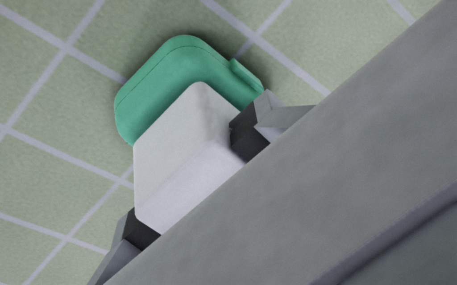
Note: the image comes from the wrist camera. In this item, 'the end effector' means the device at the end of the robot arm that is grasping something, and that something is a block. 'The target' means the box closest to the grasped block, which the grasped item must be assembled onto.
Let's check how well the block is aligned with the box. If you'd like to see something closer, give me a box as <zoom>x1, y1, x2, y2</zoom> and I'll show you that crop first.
<zoom>10, 0, 290, 280</zoom>
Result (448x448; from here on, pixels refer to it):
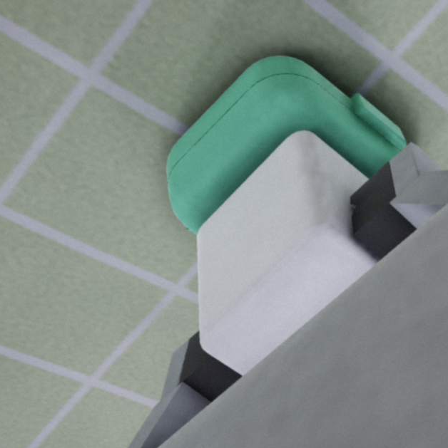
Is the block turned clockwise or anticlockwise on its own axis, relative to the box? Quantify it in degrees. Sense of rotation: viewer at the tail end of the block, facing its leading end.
0°
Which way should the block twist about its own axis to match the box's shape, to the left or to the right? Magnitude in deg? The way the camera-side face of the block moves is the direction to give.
0°
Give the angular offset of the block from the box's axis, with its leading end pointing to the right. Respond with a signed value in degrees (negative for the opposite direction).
2
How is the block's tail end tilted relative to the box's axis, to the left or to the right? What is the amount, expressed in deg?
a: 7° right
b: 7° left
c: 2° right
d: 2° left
d
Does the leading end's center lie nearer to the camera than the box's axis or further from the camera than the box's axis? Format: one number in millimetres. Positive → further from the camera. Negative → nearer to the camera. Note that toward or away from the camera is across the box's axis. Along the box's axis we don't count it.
-3
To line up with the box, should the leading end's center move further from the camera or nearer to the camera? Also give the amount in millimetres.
3 mm further
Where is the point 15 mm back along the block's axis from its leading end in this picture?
[311, 269]
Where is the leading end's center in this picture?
[304, 226]
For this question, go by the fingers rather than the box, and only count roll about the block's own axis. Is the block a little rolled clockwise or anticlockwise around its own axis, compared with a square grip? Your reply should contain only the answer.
Anticlockwise
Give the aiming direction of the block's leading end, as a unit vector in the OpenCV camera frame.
[-0.13, -0.53, 0.84]
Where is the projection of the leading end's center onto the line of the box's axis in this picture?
[317, 234]
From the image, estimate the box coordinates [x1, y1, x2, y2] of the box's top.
[170, 97, 444, 313]
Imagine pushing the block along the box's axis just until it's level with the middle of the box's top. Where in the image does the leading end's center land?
[300, 210]
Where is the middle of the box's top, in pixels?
[313, 218]
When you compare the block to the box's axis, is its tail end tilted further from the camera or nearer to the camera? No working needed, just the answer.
Nearer
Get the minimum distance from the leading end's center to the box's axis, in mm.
4
